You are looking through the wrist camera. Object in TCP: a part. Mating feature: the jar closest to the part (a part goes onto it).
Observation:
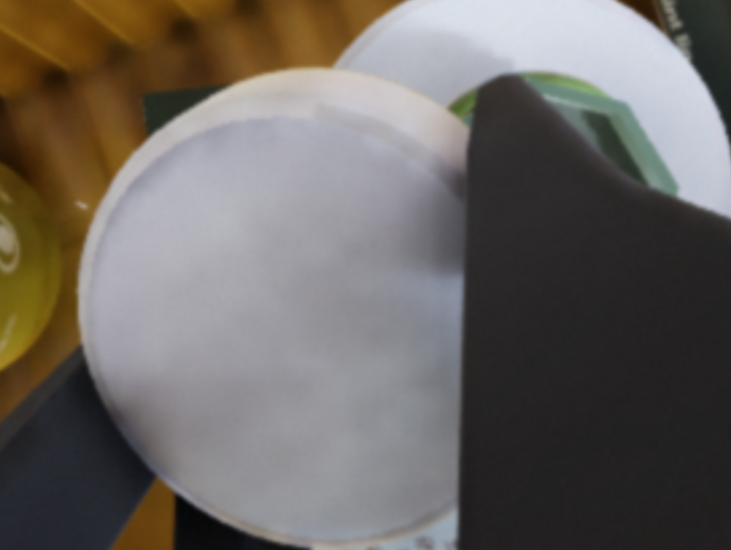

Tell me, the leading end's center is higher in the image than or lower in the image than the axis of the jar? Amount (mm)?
lower, 3.2 mm

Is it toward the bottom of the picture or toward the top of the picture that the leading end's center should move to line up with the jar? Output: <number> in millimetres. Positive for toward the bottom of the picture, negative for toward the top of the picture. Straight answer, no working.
-3.2

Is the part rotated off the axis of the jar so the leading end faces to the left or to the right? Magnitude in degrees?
right, 8°

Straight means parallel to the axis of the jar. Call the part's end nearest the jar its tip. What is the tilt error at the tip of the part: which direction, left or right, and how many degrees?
Right, 8°

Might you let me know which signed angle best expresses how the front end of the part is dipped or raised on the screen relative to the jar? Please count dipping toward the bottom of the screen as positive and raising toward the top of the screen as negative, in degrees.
-13°

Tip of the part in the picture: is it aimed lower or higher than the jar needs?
higher

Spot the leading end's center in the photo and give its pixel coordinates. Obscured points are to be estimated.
(328, 277)

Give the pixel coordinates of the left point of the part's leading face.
(130, 263)

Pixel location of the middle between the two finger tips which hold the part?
(366, 223)

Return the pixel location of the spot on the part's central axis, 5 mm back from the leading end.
(310, 304)

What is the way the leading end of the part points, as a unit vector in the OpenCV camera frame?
[0.22, -0.15, 0.97]

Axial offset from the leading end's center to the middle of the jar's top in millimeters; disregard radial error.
Unclear from nearly end-on: probably 25 to 36 mm. A look from the side would settle it.

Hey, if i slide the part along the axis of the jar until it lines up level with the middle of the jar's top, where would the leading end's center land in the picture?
(357, 233)
